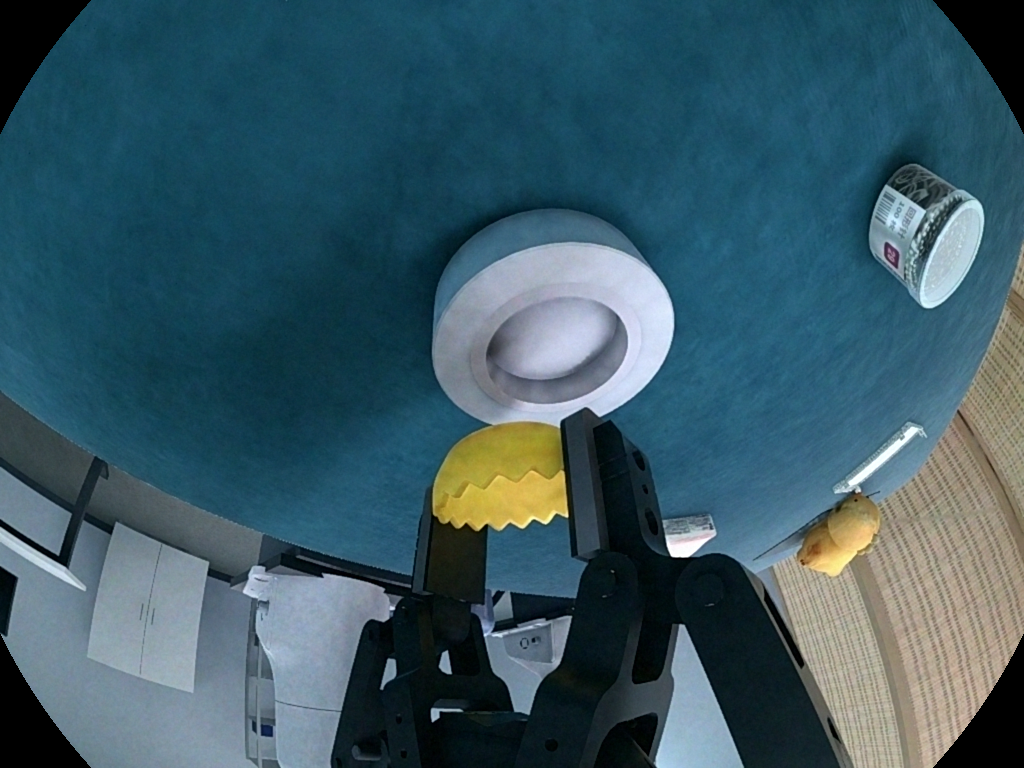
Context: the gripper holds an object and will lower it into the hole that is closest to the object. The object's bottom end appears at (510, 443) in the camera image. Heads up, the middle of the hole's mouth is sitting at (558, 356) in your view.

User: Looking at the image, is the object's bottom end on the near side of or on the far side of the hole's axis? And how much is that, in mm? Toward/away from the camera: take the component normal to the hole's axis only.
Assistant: Far side, 7.8 mm
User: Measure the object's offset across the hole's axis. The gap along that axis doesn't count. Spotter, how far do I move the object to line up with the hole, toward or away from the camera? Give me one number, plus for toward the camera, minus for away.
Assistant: +7.8 mm
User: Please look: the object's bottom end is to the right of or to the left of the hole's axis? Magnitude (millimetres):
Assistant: Left, 20.2 mm
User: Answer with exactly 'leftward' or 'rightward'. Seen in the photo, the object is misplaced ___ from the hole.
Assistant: leftward
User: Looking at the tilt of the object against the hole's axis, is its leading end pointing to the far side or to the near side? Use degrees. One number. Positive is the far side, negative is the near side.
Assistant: -8
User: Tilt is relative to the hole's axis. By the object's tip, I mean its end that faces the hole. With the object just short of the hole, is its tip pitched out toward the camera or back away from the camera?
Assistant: Out toward the camera
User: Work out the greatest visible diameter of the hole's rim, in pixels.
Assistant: 145 px
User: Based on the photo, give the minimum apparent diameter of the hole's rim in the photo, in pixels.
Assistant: 104 px
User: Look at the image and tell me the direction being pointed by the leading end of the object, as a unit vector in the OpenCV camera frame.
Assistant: [-0.14, -0.81, 0.56]
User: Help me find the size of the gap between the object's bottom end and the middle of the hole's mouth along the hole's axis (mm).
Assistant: 23.5 mm
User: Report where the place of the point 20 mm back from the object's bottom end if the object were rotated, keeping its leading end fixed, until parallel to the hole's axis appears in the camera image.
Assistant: (518, 503)
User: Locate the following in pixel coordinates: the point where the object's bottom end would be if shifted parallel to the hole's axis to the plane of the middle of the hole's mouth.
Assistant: (502, 385)
